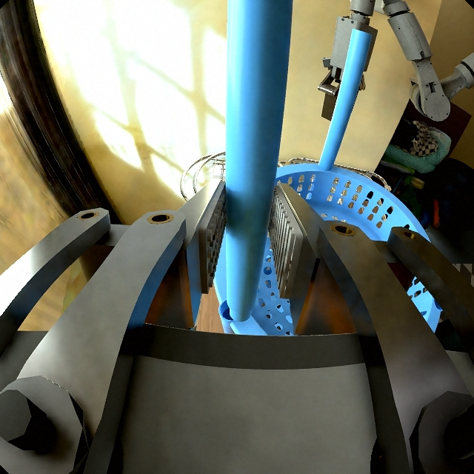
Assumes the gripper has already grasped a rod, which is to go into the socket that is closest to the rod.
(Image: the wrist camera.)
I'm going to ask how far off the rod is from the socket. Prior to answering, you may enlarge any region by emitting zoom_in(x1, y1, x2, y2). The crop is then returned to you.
zoom_in(180, 250, 280, 350)
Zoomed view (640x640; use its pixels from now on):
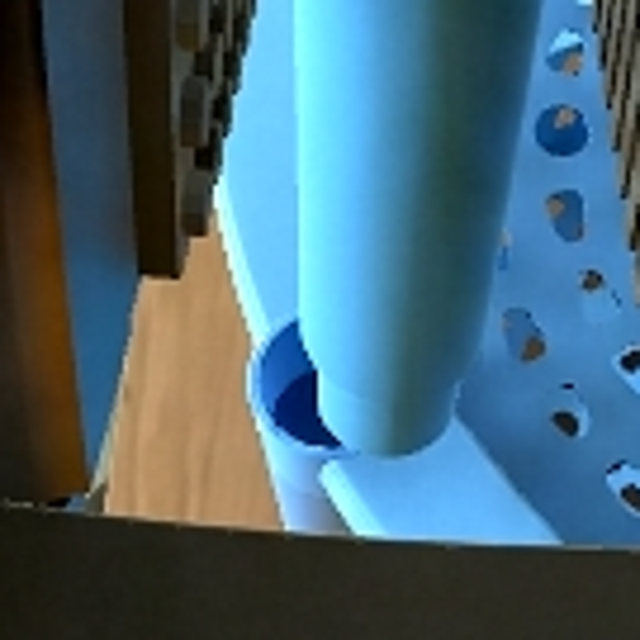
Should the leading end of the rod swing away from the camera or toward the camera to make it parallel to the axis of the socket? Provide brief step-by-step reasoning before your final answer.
If it were straight, the rod would be seen about 15° from end-on
It's seen about 29° from end-on
Its back end leans 29 - 15 = 14° away from the camera, so its leading end points toward the camera
Answer: away
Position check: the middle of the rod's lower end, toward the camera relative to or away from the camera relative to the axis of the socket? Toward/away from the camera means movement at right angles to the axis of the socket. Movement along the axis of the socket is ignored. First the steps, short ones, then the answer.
Leading end at (386, 399), socket at (331, 379)
Gap along the axis ≈ 14.3 mm
Pushed straight in, it lands at (384, 427)
Its miss has a component of 47.0 px toward the camera
Scale that way ≈ 7.05 px/mm
Offset = 47.0 / 7.05 = 6.7 mm
Answer: toward
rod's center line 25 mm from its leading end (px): (395, 293)
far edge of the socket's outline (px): (333, 311)
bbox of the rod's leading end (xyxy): [317, 341, 455, 460]
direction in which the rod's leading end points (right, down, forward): [-0.03, 0.74, 0.67]
